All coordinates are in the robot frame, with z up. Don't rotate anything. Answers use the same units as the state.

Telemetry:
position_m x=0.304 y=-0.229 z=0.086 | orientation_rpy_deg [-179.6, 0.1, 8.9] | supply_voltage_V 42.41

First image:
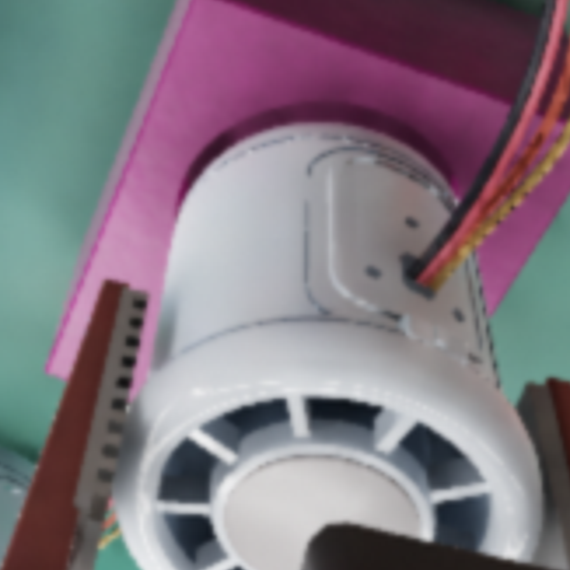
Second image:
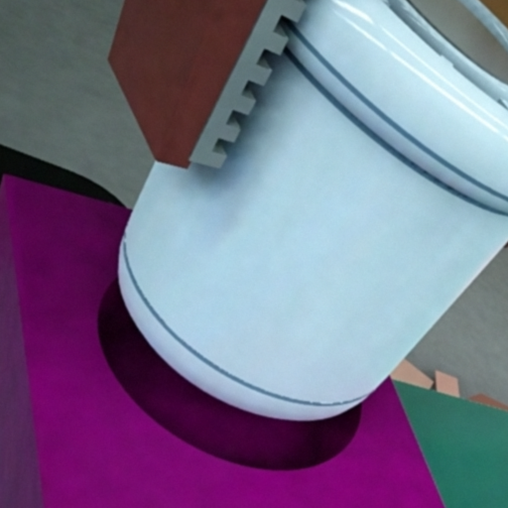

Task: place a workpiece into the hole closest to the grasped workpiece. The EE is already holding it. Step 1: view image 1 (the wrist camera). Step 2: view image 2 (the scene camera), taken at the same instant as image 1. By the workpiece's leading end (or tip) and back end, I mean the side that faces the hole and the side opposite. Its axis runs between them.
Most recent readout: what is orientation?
[-179.6, 0.1, 8.9]
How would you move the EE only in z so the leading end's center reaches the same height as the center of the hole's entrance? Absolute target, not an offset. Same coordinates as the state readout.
x=0.304 y=-0.229 z=0.079
